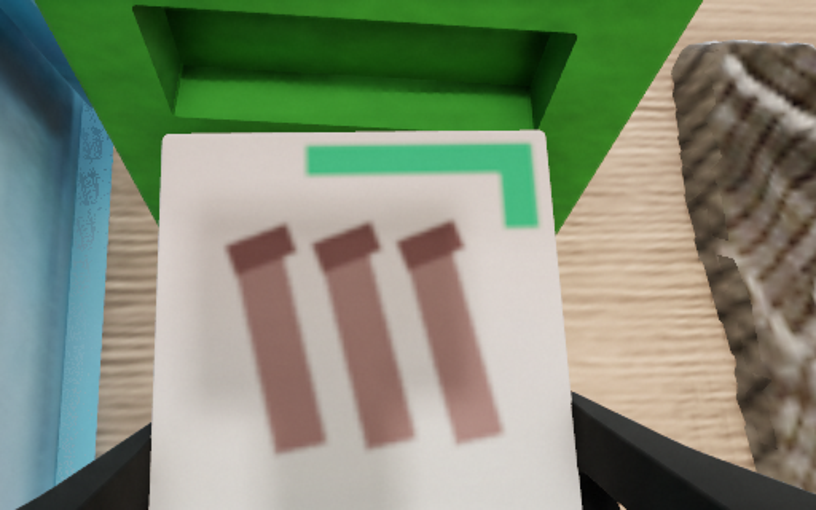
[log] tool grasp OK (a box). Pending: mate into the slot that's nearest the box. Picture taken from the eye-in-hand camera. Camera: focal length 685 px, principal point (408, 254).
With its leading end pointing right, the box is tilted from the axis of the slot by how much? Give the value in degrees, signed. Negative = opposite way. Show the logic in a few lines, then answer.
Leading end at (357, 156)
50 mm back along its center line: (366, 424)
If it were straight, that would be at (346, 419)
The difference has a component of 21.4 px right
At about 5.95 px/mm, that's 21.4 / 5.95 = 3.6 mm
Its back end leans asin(3.6 / 50) = 4° that way, so its leading end points left
=> -4
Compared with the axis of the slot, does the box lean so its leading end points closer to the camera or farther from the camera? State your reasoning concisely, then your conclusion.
If it were straight, the box would be seen about 57° from end-on
It's seen about 69° from end-on
Its back end leans 69 - 57 = 12° farther from the camera, so its leading end points closer to the camera
=> closer
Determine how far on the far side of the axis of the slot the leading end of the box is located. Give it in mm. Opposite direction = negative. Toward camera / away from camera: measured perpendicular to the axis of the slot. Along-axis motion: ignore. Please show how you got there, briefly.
Leading end at (357, 156), slot at (358, 78)
Gap along the axis ≈ 7.0 mm
Pushed straight in, it lands at (359, 126)
Its miss has a component of 47.2 px farther from the camera
Scale that way ≈ 3.3 px/mm
Offset = 47.2 / 3.3 = 14.3 mm
=> 14.3
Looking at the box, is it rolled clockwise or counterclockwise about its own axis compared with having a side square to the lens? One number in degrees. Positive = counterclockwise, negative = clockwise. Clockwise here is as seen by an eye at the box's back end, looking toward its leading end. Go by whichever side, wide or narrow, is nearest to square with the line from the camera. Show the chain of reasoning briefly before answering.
Across its leading end, its midline runs from (178, 158) to (528, 154)
Square to the camera, that would run from (179, 160) to (529, 152)
So it's rolled about 1° clockwise
=> -1
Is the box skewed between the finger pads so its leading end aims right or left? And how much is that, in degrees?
0°
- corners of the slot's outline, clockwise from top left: (130, 4), (579, 33), (534, 136), (173, 116)
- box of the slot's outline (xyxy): [130, 4, 579, 136]
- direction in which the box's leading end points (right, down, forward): [-0.05, -0.97, 0.23]
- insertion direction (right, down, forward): [0.01, -0.91, 0.42]
